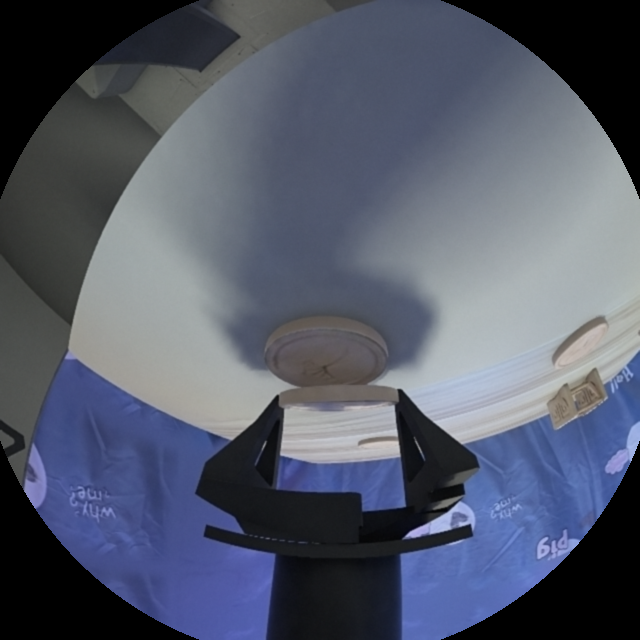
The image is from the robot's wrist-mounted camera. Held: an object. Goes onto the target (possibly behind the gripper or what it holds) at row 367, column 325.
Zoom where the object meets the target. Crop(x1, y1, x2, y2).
crop(230, 240, 460, 470)
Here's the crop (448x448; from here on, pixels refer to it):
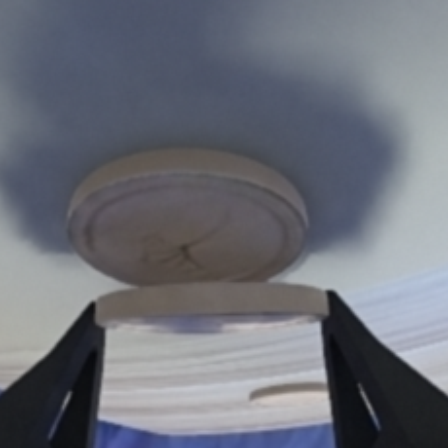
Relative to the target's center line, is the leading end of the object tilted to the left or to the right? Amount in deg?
2 deg left
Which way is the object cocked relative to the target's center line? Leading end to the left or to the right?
Left
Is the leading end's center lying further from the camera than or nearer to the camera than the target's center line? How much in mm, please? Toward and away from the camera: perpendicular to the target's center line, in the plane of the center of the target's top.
17.7 mm further
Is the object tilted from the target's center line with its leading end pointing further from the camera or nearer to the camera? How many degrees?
15 deg nearer
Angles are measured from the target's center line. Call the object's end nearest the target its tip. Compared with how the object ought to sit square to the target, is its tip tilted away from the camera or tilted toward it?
Toward it
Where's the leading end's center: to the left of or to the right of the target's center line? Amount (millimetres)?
8.5 mm right
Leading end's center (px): (211, 301)
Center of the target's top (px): (186, 247)
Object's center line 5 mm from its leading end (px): (211, 315)
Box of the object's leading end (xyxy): [96, 281, 326, 314]
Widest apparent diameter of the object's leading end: 230 px
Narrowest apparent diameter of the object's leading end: 32 px
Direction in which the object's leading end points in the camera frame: [0.00, -0.90, 0.44]
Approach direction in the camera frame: [0.04, -0.76, 0.65]
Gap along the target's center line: 11.7 mm
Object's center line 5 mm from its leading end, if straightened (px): (211, 315)
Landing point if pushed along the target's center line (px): (211, 271)
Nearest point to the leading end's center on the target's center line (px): (185, 279)
